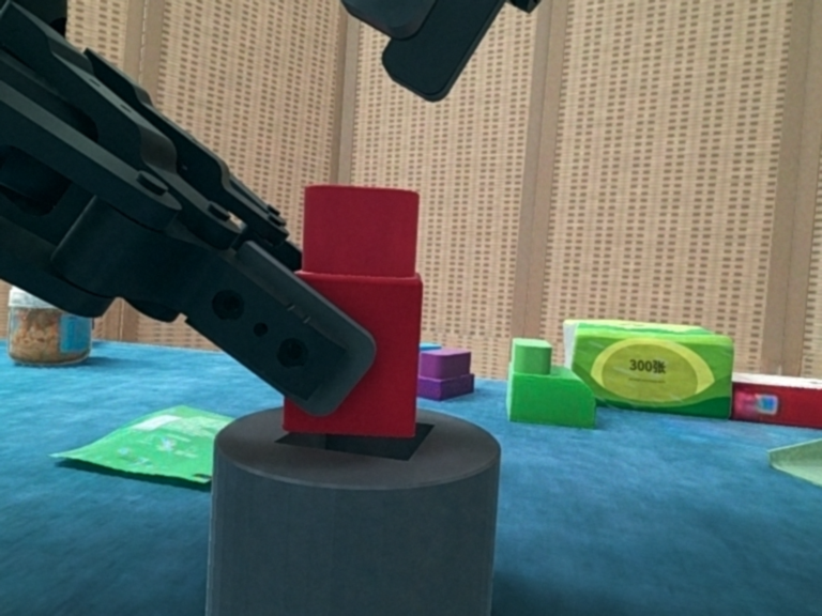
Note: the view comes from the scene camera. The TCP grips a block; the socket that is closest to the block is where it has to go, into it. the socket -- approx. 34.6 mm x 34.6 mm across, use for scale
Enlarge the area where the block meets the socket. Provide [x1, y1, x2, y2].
[120, 140, 500, 520]
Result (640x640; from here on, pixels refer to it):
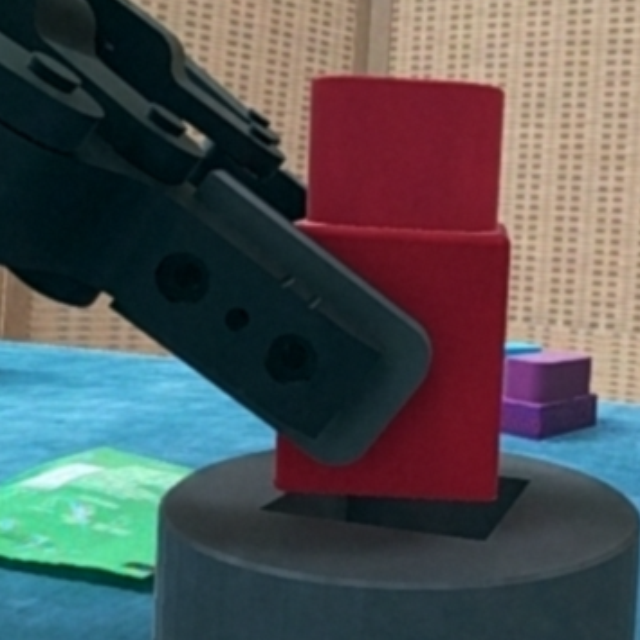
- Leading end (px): (396, 459)
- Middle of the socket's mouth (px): (407, 493)
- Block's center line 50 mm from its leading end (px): (409, 140)
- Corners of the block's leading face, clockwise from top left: (316, 424), (494, 433), (496, 502), (272, 491)
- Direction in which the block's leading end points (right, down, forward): [-0.05, 0.99, 0.13]
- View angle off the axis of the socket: 74°
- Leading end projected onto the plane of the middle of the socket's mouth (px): (394, 498)
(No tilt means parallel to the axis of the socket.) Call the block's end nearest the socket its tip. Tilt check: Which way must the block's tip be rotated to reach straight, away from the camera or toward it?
The tip must be rotated 5° toward the camera.
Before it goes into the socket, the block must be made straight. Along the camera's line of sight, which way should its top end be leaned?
Away from the camera
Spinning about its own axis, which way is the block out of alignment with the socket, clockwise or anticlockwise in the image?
It's out anticlockwise.
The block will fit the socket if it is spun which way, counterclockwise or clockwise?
clockwise
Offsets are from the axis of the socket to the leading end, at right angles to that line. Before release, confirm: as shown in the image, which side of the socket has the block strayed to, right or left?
Left
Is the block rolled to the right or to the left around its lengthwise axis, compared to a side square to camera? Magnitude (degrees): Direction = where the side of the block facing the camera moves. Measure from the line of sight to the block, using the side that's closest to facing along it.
Left, 5°
